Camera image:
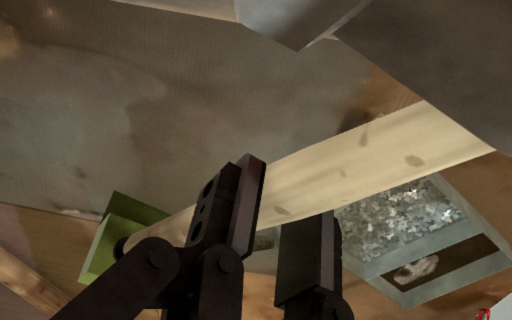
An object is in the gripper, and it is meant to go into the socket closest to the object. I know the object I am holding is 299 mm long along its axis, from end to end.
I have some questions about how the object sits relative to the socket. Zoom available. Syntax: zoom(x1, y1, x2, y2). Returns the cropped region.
zoom(80, 210, 180, 310)
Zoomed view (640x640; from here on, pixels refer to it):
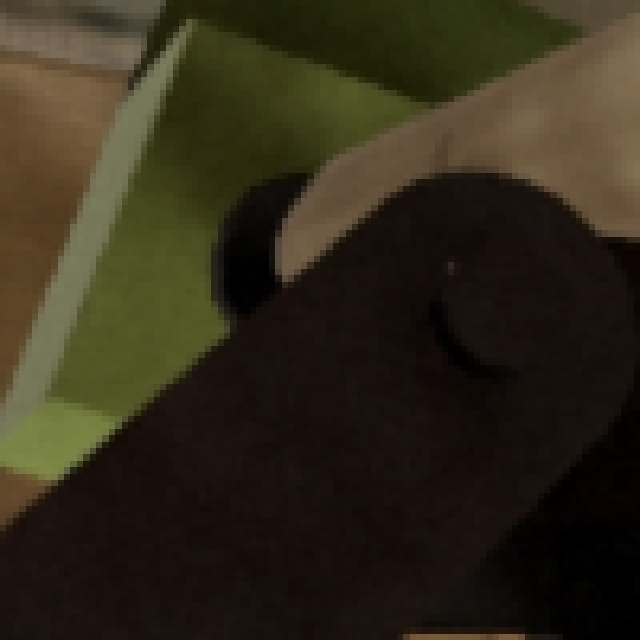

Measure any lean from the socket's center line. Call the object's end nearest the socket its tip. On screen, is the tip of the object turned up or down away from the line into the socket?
up

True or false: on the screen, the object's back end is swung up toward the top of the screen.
False

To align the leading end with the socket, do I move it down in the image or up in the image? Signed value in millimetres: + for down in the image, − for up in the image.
2

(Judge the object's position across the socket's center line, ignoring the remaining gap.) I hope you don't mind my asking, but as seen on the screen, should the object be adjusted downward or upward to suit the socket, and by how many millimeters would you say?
Downward, 2 mm
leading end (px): (349, 256)
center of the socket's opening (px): (330, 275)
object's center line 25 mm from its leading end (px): (411, 231)
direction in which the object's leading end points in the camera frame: [-0.47, 0.26, 0.84]
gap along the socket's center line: 2 mm
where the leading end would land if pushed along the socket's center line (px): (344, 260)
